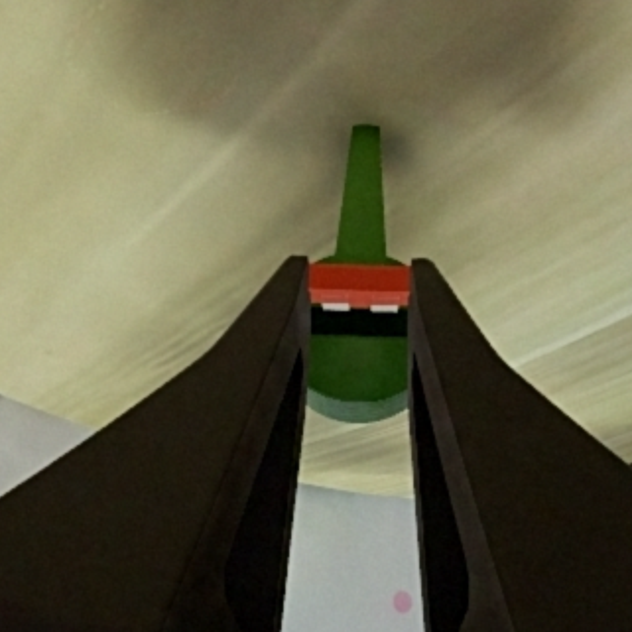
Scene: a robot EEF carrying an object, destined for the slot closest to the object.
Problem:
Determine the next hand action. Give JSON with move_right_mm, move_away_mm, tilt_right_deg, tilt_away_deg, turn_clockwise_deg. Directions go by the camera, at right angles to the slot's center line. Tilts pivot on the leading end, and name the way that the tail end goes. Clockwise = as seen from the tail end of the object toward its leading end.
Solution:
{"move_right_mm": -0.4, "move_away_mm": 0.2, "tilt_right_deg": 0, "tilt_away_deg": 10, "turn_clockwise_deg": 0}
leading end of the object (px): (360, 309)
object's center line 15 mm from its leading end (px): (359, 285)
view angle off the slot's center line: 24.4°
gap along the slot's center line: 6 mm
